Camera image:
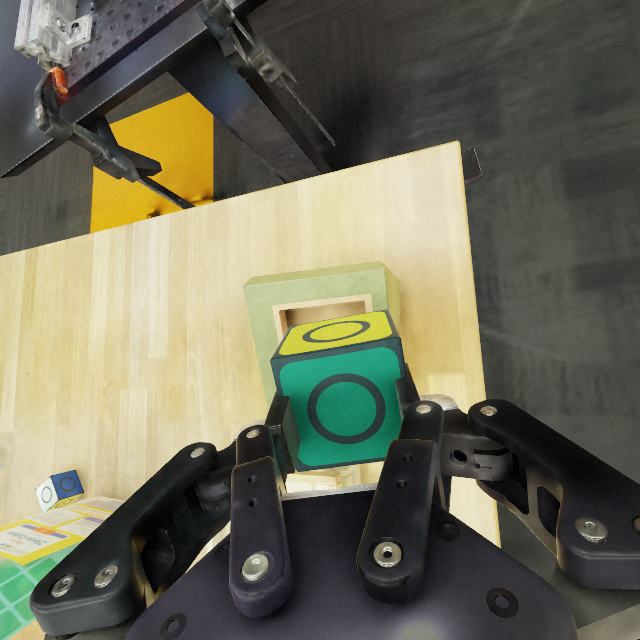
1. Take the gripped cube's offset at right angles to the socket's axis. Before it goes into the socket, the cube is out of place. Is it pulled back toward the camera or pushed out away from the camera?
Pulled back
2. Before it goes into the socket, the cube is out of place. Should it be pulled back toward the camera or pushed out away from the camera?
Pushed out
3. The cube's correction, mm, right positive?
-12.3 mm
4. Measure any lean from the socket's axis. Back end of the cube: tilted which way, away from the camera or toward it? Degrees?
Toward the camera, 5°
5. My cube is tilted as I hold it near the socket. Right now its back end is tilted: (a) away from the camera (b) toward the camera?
b
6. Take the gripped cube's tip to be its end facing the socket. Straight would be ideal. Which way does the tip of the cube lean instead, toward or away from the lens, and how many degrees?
Away from the lens, 5°
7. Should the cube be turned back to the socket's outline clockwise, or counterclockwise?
clockwise
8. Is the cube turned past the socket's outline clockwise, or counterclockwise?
counterclockwise
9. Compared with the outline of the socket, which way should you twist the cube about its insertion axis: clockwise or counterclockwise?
Twist it clockwise.
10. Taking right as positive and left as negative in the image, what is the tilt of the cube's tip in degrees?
2°
